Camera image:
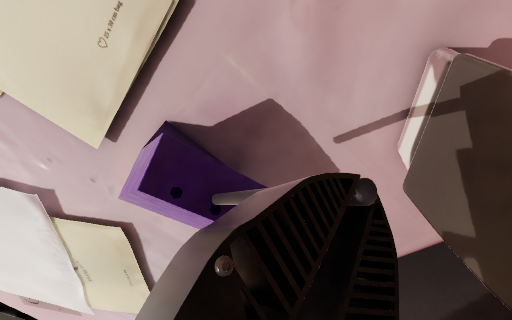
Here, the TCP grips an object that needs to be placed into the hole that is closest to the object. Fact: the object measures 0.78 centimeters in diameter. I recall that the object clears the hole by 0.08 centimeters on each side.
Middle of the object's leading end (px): [216, 199]
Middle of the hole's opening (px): [215, 209]
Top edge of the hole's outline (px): [214, 203]
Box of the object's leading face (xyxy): [211, 193, 222, 204]
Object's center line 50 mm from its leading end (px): [243, 197]
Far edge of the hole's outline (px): [221, 208]
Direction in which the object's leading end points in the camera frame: [-0.42, 0.14, 0.90]
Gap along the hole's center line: 0.0128 m
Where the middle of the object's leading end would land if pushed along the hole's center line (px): [208, 200]
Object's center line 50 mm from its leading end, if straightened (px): [259, 191]
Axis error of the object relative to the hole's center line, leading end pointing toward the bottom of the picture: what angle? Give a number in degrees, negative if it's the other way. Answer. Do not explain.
-3
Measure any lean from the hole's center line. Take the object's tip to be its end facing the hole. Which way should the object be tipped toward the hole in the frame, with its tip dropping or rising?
dropping
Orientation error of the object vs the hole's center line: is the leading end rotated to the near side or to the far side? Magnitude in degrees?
Far side, 12 degrees
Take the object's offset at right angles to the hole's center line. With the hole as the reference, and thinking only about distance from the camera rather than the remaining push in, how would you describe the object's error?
Closer to the camera than the target
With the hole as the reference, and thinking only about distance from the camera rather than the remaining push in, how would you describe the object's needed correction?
Further from the camera
